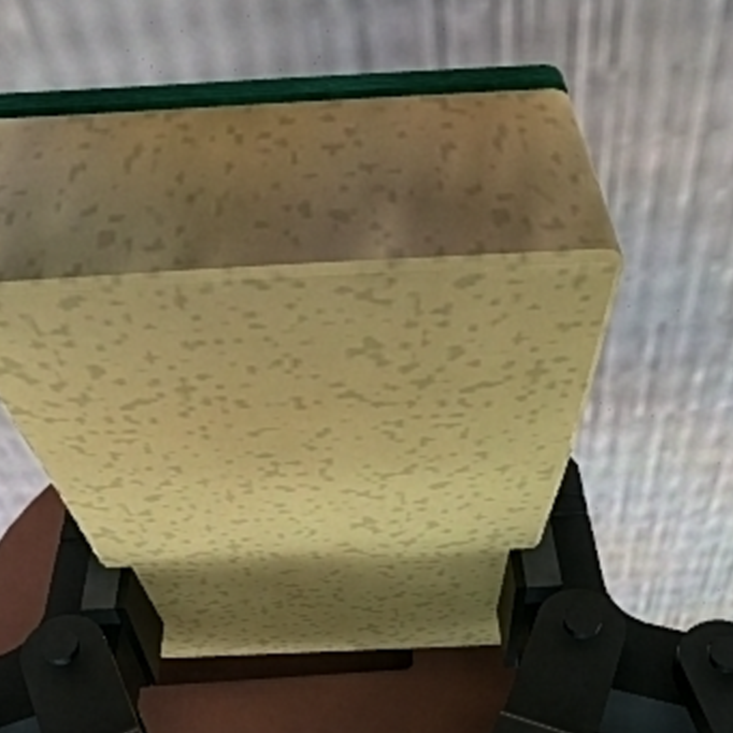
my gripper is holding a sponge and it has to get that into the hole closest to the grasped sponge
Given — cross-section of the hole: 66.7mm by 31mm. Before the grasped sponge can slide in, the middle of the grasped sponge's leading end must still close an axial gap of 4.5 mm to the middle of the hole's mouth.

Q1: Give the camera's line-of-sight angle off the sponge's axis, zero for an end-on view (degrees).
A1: 26°
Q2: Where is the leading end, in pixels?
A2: (331, 579)
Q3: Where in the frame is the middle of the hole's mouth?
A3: (240, 610)
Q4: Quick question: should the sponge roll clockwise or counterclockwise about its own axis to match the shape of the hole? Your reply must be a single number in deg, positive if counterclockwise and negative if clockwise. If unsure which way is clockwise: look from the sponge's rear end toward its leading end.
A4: 0
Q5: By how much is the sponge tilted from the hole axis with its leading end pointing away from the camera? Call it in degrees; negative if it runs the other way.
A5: 9
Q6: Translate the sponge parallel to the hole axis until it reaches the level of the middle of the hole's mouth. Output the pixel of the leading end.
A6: (334, 592)
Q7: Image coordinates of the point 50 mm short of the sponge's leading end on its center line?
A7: (308, 430)
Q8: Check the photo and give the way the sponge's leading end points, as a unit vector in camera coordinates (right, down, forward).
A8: [0.06, 0.44, 0.90]
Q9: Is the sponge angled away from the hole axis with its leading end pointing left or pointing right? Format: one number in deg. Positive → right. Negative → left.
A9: -2
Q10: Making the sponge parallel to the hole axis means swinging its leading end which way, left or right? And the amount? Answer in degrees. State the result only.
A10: right, 2°
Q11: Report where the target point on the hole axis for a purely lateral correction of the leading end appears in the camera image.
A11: (234, 597)
